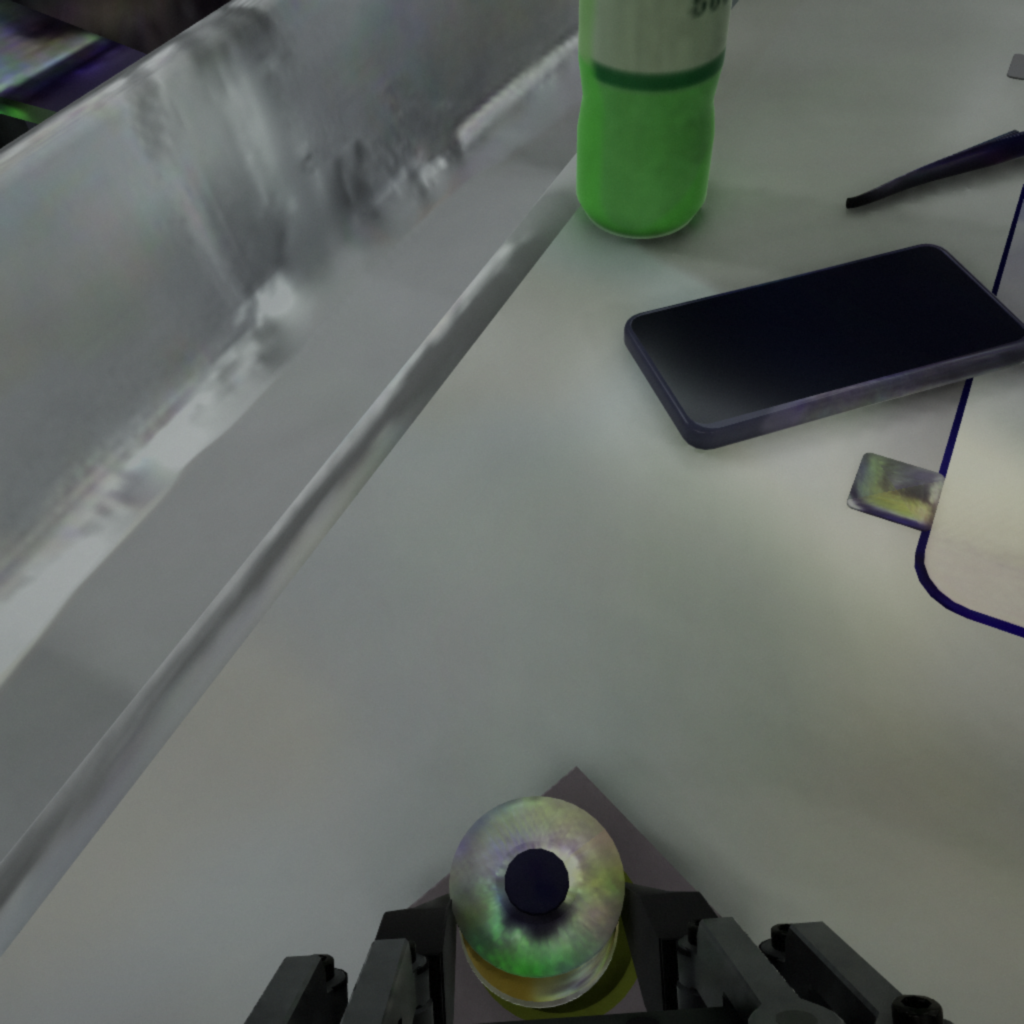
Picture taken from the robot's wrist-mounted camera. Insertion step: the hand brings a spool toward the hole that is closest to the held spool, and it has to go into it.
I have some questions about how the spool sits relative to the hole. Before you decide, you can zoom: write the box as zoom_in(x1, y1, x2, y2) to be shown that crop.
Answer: zoom_in(400, 704, 720, 1024)
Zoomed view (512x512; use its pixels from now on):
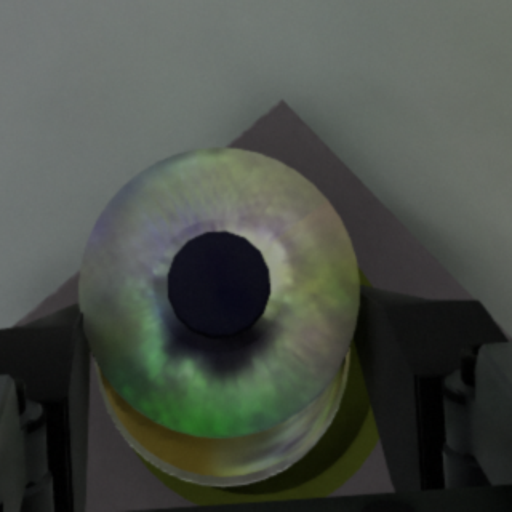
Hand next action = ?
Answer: Move the spool 4.6 mm to the right and 8.1 mm further from the camera. Then slide it straight in.
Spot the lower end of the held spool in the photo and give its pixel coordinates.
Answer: (221, 346)
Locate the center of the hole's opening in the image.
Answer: (251, 357)
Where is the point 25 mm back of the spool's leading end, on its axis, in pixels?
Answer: (219, 291)
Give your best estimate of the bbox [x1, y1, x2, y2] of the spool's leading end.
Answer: [95, 221, 348, 485]
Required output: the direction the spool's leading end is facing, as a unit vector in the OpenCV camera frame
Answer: [0.04, 0.63, 0.77]
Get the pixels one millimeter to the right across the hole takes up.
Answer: 6.0
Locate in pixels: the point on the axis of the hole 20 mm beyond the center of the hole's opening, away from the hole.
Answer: (250, 318)
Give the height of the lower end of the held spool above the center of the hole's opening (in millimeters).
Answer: 33.4 mm
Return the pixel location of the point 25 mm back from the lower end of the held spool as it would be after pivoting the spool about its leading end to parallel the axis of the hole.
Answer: (218, 289)
